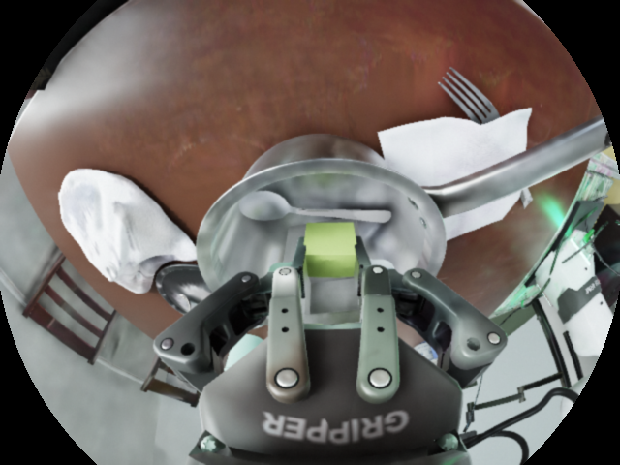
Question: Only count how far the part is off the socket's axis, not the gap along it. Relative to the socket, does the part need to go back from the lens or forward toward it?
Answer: Forward toward the lens, 18.1 mm.

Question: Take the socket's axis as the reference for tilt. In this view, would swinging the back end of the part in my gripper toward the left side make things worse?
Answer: No

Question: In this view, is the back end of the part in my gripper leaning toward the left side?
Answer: No
